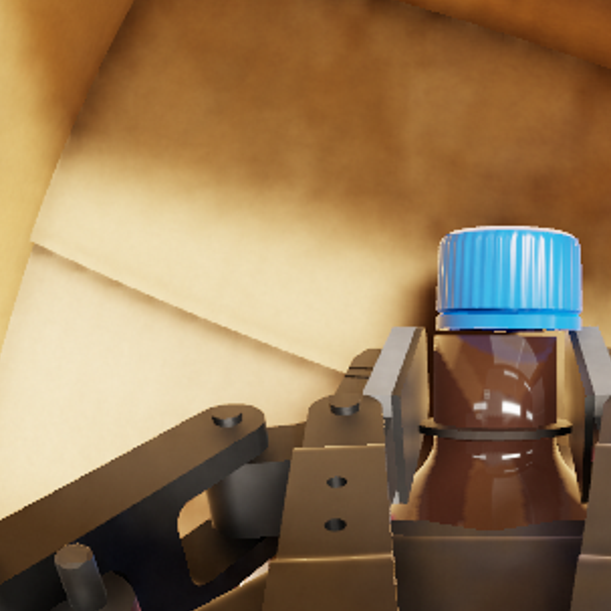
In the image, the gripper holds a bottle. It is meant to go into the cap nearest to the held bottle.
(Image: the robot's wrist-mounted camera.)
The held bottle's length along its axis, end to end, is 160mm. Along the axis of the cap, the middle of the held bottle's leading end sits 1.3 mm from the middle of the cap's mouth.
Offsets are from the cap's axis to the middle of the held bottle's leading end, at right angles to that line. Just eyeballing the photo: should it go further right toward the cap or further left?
It should go further right.
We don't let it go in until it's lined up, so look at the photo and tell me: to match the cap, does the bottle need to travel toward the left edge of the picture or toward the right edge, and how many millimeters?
Toward the right edge, 2.7 mm
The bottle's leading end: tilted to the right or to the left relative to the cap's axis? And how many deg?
0 degrees
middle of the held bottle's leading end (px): (495,336)
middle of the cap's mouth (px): (508,330)
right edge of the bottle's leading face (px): (556,336)
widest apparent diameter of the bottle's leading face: 122 px
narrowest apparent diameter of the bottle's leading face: 3 px
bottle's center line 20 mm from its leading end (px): (495,432)
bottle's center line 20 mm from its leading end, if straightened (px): (494,432)
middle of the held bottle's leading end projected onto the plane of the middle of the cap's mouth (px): (495,330)
